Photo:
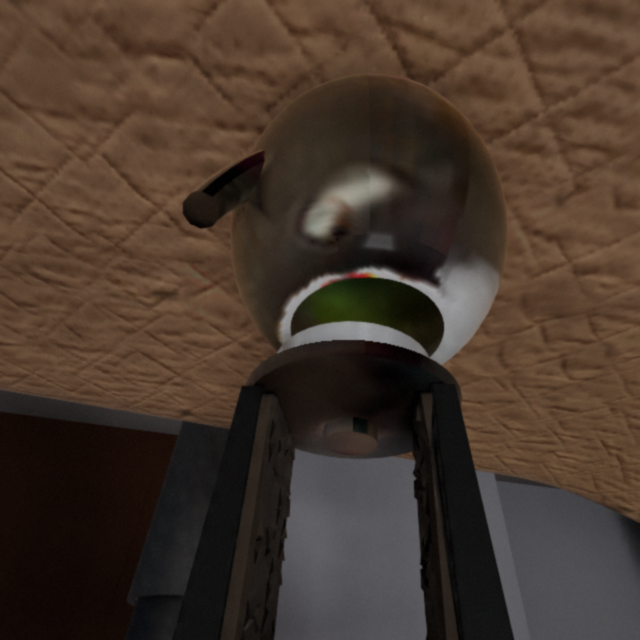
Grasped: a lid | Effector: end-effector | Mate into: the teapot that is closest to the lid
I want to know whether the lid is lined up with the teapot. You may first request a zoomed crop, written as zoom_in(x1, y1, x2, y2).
zoom_in(150, 160, 450, 460)
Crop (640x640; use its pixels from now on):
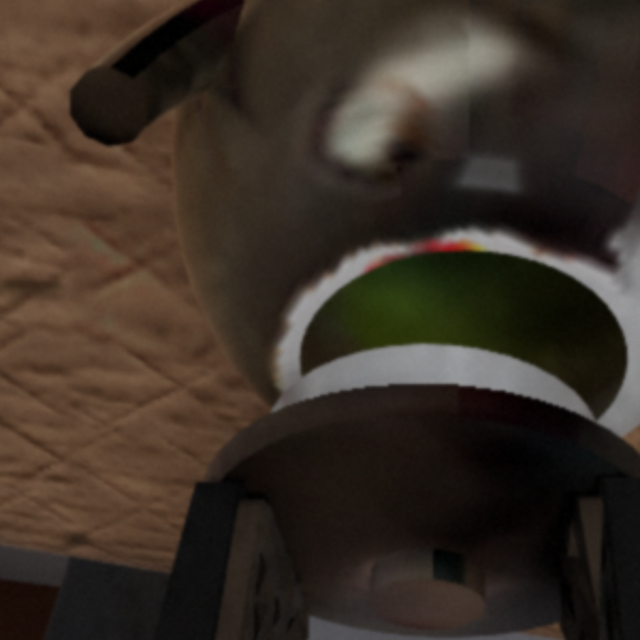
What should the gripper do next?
Tilt the lid's rear end 2.6° toward the camera, pivoting on its leading end. Move the lid 3.5 mm right and 5.1 mm away from the camera. Then slide it straight in.
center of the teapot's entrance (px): x=460, y=372
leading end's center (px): x=430, y=450
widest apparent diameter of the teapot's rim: 328 px
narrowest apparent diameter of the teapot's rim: 217 px
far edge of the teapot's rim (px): x=459, y=467
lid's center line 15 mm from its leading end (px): x=427, y=581
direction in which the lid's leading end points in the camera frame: [0.07, -0.76, 0.65]
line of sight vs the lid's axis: 56.3°
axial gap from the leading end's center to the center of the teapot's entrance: 15.7 mm
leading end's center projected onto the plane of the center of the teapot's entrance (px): x=431, y=343
